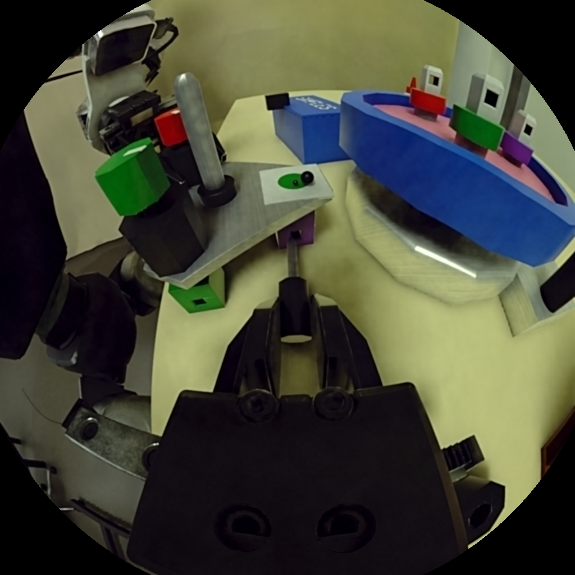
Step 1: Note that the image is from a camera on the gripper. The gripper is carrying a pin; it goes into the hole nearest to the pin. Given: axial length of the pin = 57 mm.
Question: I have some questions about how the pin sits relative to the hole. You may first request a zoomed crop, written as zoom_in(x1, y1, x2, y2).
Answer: zoom_in(260, 190, 360, 290)
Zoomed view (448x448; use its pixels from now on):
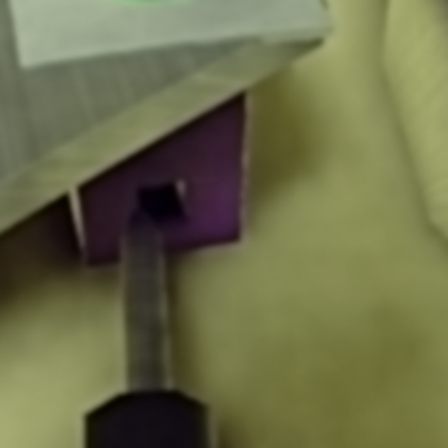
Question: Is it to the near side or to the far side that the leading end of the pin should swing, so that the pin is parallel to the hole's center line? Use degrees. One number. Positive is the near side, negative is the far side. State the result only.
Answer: -3
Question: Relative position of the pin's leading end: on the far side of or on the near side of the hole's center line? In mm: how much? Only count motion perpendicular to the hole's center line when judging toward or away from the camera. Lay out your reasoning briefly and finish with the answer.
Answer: Leading end at [139, 212], hole at [162, 204]
Gap along the axis ≈ 3.8 mm
Pushed straight in, it lands at [134, 191]
Its miss has a component of 19.3 px to the near side
Scale that way ≈ 5.37 px/mm
Offset = 19.3 / 5.37 = 3.6 mm
So: Near side, 3.6 mm
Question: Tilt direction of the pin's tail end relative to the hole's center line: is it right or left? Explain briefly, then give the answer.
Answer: Leading end at [139, 212]
30 mm back along its center line: [149, 426]
If it were straight, that would be at [187, 411]
The difference has a component of 41.0 px left
At about 9.25 px/mm, that's 41.0 / 9.25 = 4.4 mm
Its tail end leans asin(4.4 / 30) = 8° that way, so its leading end points right
So: Left
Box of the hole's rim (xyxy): [137, 183, 186, 225]
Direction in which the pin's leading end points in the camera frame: [-0.03, -0.89, 0.45]
